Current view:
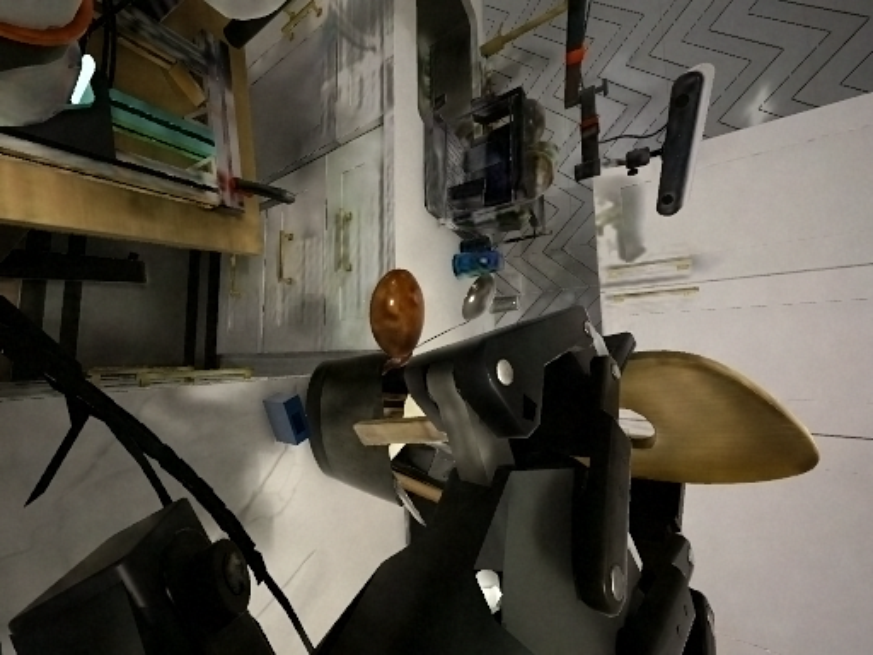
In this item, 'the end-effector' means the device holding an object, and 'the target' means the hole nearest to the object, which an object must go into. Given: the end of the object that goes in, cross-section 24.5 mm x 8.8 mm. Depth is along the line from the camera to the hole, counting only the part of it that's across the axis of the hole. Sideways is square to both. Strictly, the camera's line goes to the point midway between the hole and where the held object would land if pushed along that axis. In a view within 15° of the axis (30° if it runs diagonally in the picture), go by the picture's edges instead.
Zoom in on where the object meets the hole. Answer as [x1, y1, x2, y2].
[240, 360, 440, 560]
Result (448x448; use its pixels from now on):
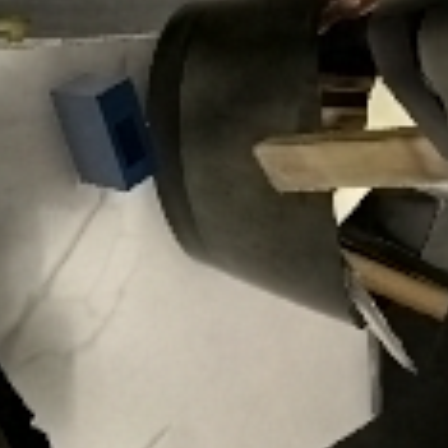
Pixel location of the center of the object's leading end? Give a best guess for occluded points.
x=270, y=164
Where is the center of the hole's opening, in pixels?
x=130, y=141
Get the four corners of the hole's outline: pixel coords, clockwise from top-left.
x=114, y=124, x=132, y=113, x=146, y=156, x=128, y=168
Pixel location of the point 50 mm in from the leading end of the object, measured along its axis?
x=325, y=160
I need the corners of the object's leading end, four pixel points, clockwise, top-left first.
x=251, y=150, x=266, y=139, x=289, y=178, x=275, y=190
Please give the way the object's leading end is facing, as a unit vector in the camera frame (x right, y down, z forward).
[-0.64, 0.29, 0.71]
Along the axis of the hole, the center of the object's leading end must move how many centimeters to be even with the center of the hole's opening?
Unclear from this far: about 9.60 to 13.90 cm. A closer look would settle it.
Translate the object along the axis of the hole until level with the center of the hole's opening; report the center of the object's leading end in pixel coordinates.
x=130, y=141
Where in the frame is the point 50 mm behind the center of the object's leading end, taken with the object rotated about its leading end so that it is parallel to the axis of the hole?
x=355, y=178
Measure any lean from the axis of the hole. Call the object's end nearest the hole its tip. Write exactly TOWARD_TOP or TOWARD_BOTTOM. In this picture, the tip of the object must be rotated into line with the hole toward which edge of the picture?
TOWARD_TOP
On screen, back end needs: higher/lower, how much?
Lower, 6°
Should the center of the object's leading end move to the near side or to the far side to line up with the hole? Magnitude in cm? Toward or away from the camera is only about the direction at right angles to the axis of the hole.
Unclear from this view: probably between 0.60 cm to the near side and 0.50 cm to the far side. I'd look again from closer, or from another side.
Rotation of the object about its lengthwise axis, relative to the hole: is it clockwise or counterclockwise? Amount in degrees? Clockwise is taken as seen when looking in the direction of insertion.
counterclockwise, 4 degrees
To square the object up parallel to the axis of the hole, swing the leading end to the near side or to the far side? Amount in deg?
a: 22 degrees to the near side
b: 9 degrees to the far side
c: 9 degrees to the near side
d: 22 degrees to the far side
a
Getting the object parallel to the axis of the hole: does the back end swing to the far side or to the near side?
far side
